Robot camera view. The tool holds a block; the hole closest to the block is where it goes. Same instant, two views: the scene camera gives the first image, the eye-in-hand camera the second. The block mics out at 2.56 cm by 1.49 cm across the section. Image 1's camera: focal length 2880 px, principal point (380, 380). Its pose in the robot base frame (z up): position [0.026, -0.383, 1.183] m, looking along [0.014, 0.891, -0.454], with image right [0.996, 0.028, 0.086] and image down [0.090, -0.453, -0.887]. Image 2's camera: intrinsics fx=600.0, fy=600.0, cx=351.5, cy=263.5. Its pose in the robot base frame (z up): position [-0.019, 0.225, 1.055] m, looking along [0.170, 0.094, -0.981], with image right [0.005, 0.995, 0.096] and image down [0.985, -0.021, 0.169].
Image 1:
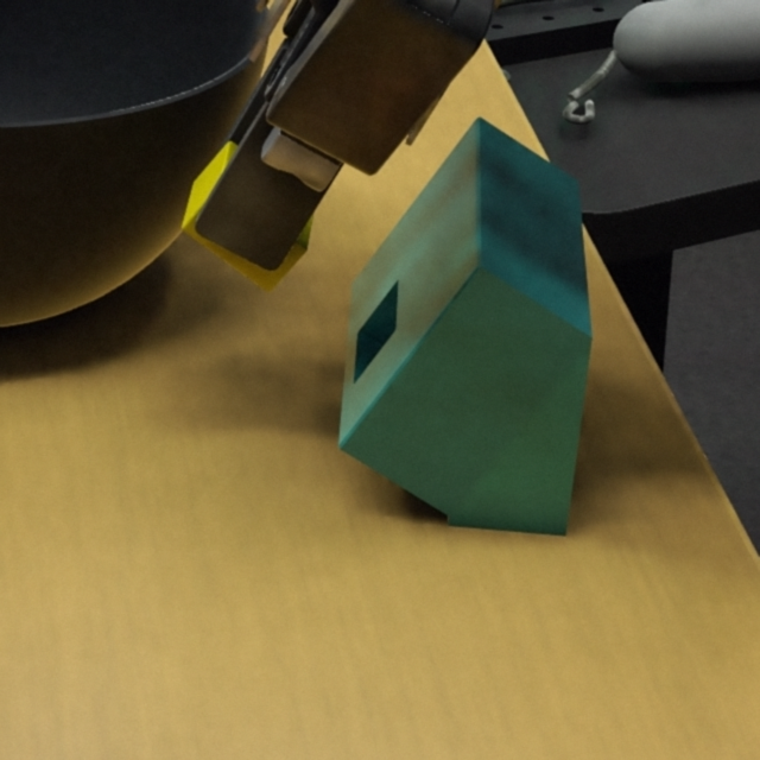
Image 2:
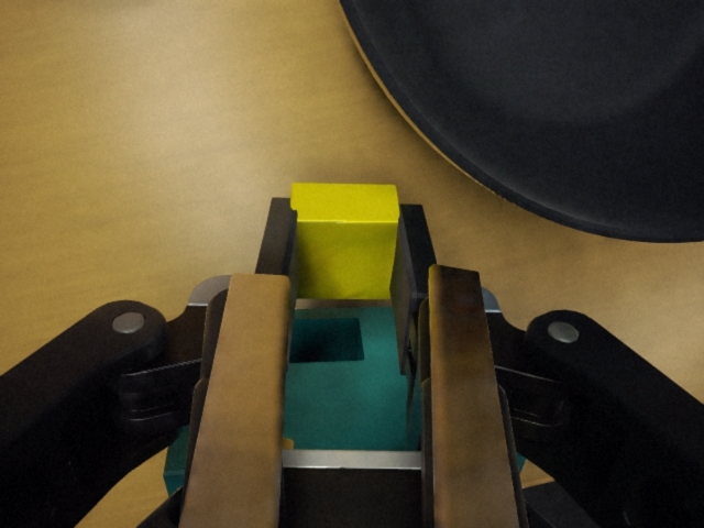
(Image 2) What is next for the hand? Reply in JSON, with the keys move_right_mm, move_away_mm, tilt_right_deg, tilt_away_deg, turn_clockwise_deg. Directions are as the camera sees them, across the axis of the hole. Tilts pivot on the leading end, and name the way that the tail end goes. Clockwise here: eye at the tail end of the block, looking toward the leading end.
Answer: {"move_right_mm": -7.0, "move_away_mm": 3.5, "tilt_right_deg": 0, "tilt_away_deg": 4, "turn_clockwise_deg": -3}

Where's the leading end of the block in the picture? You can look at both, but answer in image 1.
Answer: (293, 248)

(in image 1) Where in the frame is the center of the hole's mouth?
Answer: (376, 331)

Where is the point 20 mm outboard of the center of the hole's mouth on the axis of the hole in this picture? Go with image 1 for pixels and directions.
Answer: (306, 287)

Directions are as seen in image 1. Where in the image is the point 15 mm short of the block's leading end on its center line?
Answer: (243, 211)

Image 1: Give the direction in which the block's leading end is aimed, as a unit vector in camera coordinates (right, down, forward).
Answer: [0.78, 0.57, 0.26]

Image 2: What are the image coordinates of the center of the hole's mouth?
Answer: (314, 339)

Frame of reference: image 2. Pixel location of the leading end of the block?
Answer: (340, 279)

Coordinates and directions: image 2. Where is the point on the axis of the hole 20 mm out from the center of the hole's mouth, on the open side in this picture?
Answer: (314, 289)

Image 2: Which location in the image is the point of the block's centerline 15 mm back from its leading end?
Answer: (342, 236)

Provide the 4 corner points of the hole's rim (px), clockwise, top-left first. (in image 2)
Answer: (267, 320), (358, 317), (364, 360), (265, 364)

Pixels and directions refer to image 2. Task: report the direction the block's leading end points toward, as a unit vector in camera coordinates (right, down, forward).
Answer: [-0.05, 0.72, 0.69]

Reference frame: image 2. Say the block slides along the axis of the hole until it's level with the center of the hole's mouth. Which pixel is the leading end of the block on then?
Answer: (337, 348)

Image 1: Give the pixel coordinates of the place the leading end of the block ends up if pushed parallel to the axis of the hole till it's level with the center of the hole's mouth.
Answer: (386, 306)

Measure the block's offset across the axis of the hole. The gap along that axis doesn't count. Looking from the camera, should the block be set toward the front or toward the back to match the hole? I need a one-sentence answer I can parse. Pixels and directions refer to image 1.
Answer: It should be set toward the front.

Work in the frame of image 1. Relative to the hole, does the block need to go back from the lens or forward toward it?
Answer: Forward toward the lens, 4.7 mm.

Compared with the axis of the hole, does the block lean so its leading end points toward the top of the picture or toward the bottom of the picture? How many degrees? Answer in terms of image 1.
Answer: 4° down

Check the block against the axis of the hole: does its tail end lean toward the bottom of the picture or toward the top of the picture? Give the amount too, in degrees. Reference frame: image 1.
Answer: 4° up
